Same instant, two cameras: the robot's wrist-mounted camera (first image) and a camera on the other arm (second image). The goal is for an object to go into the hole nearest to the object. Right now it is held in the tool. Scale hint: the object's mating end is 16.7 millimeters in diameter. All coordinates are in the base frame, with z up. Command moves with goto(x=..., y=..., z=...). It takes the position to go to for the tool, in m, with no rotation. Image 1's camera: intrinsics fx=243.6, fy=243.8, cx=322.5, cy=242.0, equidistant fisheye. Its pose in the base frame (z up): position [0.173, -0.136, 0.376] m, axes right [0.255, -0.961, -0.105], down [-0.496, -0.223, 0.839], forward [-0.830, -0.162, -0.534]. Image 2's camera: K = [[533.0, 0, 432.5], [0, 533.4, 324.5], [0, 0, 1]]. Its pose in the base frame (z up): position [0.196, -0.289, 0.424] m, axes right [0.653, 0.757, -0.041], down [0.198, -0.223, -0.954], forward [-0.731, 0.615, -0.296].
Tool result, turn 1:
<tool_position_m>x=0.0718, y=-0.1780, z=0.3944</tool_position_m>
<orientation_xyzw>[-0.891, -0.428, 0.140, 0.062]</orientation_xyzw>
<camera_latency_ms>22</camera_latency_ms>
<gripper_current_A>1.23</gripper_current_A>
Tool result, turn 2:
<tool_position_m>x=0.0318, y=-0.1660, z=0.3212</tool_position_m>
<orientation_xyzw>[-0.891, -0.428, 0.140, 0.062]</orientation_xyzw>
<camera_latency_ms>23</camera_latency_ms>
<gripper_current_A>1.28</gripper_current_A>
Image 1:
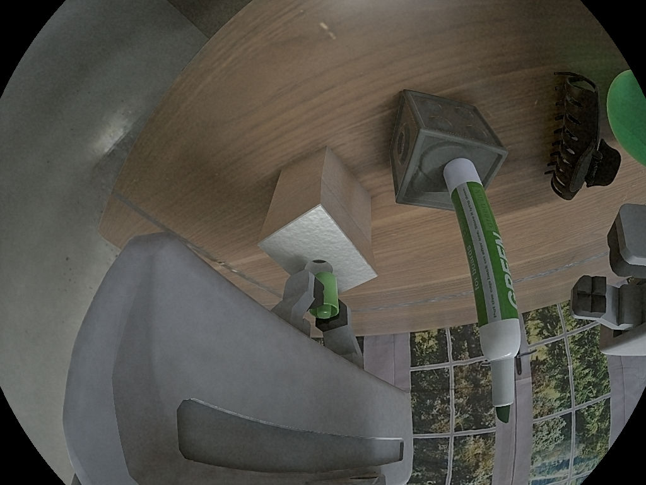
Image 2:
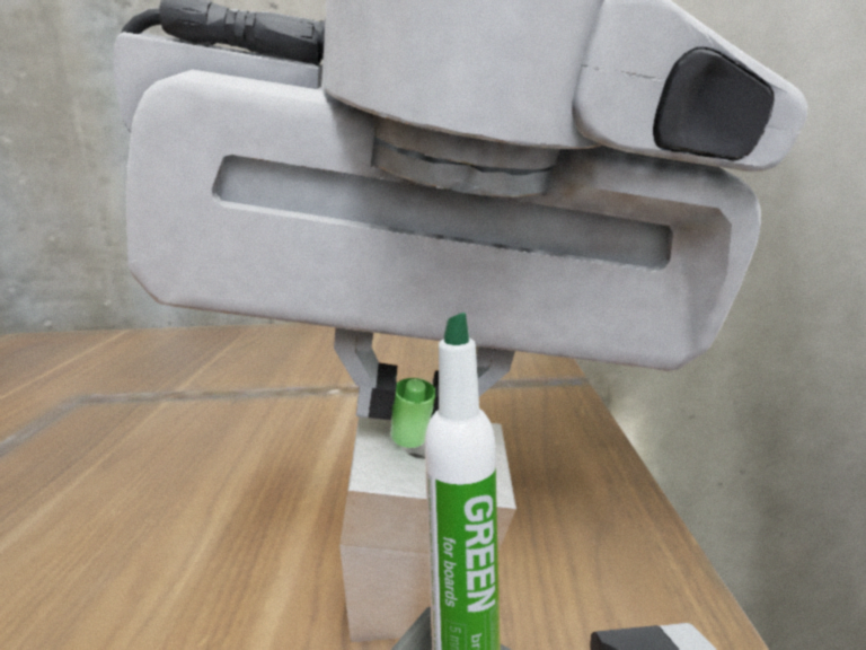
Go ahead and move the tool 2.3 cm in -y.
goto(x=0.0318, y=-0.1890, z=0.3212)
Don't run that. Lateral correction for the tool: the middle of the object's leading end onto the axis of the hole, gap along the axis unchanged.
goto(x=0.0350, y=-0.1613, z=0.3200)
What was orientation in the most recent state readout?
[-0.891, -0.428, 0.140, 0.062]
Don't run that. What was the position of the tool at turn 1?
x=0.0718, y=-0.1780, z=0.3944
